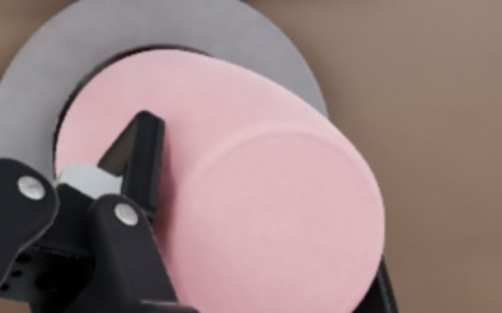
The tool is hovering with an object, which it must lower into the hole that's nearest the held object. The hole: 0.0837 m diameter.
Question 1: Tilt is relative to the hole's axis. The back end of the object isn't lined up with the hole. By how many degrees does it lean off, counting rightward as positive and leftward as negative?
+9°

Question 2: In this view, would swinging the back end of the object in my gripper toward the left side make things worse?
No

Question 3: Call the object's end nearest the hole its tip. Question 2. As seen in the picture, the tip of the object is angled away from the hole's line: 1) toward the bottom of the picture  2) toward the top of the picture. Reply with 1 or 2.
2
